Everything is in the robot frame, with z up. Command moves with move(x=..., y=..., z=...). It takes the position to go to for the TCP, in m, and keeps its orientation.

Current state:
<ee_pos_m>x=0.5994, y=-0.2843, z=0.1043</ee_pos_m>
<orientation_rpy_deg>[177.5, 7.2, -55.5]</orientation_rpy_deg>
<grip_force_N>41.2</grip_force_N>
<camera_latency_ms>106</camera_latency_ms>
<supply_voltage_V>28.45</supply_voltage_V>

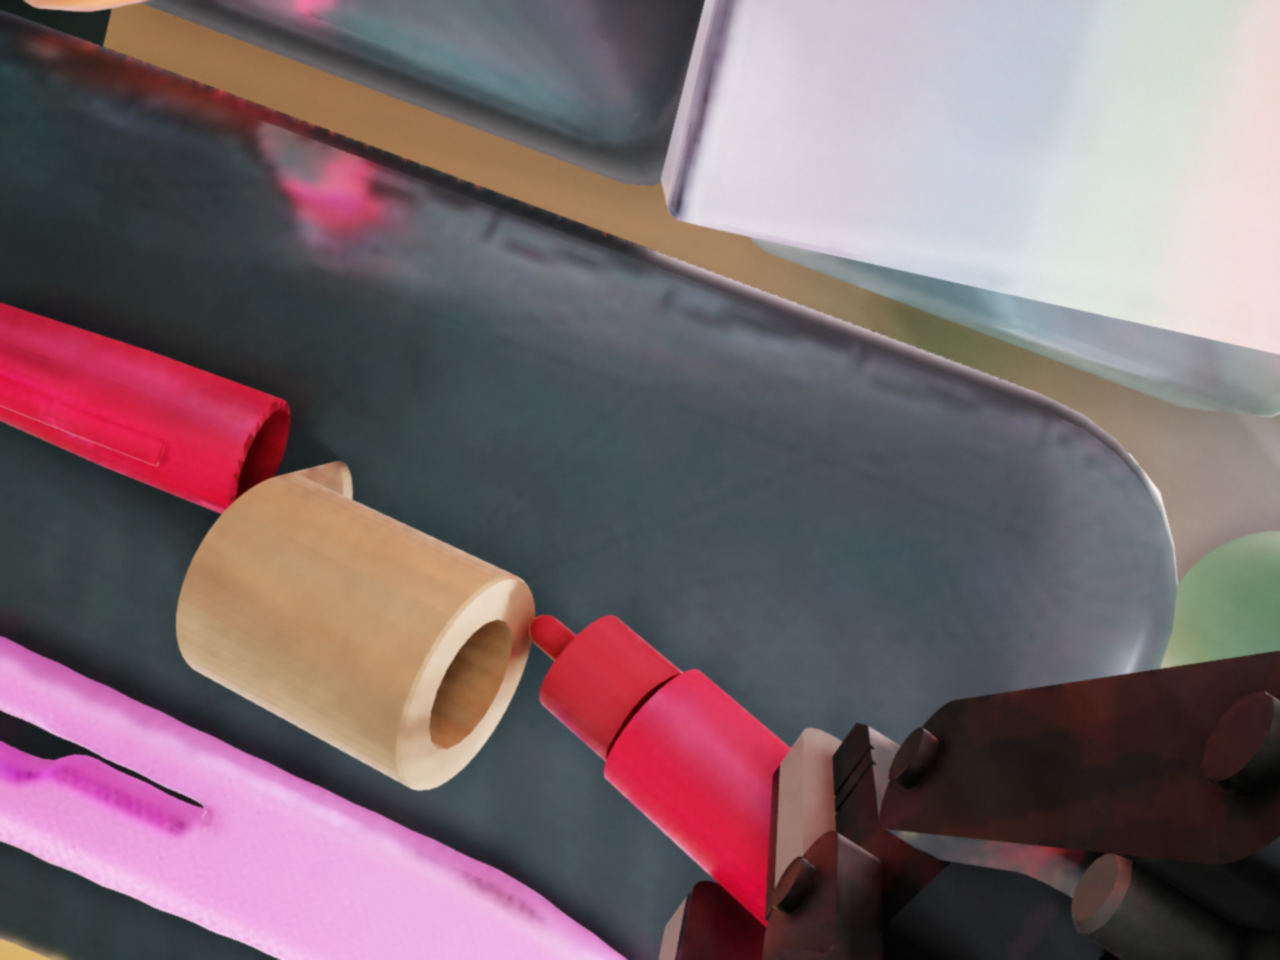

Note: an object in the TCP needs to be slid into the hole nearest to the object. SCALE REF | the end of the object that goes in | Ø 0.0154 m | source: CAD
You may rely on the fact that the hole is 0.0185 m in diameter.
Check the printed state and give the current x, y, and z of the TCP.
x=0.5994, y=-0.2843, z=0.1043

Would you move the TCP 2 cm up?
move(x=0.5994, y=-0.2843, z=0.1243)
